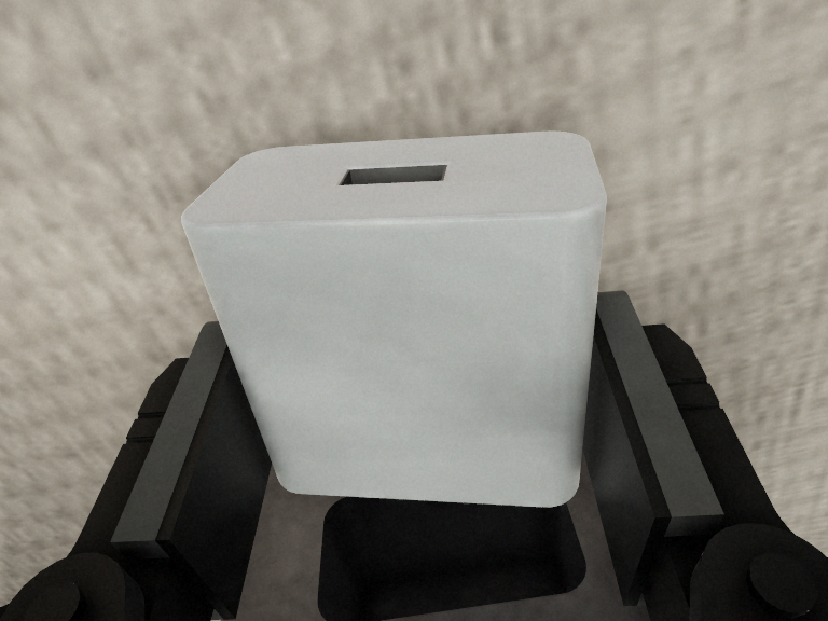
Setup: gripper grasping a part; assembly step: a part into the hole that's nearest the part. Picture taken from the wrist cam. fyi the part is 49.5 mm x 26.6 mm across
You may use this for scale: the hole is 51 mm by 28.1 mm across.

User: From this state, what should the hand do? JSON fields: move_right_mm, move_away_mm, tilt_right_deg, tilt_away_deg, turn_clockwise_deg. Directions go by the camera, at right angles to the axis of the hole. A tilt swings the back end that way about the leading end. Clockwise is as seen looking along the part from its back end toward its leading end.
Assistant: {"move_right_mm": 0.3, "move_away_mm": -2.0, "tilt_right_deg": -3, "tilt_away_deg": 0, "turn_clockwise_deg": -12}
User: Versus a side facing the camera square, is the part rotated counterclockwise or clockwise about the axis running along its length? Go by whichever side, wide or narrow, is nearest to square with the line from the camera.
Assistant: clockwise
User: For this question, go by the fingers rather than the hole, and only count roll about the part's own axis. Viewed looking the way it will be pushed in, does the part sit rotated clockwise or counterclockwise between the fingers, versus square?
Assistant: clockwise
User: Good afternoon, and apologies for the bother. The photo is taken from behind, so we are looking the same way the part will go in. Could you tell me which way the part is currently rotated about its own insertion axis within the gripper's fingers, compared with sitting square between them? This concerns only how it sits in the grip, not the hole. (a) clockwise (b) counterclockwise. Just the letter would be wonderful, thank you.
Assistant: a
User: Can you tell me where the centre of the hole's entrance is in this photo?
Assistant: (445, 539)
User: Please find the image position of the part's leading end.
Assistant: (433, 496)
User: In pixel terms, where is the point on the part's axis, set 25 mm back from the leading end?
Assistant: (421, 402)
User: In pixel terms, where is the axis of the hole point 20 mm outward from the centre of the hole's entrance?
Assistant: (430, 475)
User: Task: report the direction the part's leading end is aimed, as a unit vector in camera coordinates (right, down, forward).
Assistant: [0.10, 0.82, 0.57]
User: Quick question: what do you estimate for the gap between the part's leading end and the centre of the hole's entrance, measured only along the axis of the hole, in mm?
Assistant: 11
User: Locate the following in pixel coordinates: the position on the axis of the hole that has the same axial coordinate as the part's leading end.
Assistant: (437, 504)
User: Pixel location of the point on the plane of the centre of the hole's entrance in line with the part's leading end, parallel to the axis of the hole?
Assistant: (441, 530)
